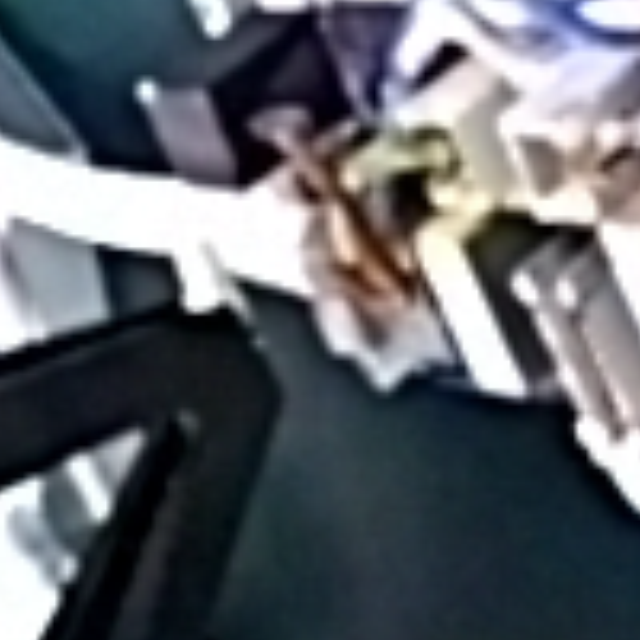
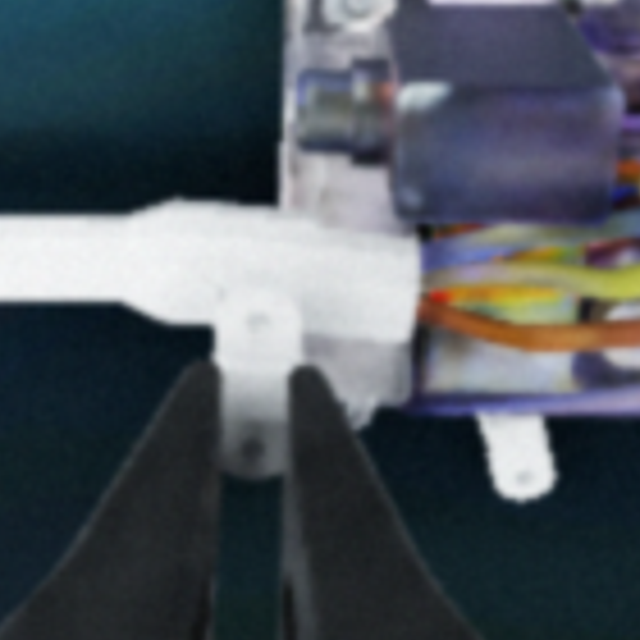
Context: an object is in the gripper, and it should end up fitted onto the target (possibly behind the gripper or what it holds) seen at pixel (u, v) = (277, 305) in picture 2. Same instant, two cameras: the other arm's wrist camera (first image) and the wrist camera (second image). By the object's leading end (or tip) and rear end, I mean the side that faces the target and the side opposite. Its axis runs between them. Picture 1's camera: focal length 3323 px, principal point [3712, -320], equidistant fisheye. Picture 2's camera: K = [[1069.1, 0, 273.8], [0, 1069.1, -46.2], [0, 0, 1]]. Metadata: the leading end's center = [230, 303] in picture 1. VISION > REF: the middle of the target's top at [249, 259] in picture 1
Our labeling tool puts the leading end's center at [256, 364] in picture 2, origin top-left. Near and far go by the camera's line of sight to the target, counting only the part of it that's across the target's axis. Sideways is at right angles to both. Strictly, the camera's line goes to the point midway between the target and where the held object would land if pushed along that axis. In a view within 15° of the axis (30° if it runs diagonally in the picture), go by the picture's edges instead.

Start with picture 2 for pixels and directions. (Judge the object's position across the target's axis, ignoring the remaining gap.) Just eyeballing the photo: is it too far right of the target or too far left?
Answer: It's too far left.
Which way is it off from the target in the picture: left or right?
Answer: Left
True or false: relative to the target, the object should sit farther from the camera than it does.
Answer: False
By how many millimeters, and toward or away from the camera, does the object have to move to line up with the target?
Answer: 3.4 mm toward the camera.
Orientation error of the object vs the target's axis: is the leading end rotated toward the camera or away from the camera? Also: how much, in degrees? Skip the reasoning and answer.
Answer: Away, 1.1°
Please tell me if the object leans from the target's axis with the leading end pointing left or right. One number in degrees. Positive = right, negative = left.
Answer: 0.4
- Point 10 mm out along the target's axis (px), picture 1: [195, 303]
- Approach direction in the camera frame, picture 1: [0.01, -0.40, 0.92]
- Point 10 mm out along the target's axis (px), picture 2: [276, 374]
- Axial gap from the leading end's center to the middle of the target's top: 4.5 mm
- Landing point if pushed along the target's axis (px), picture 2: [257, 334]
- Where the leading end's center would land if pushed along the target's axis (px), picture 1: [254, 283]
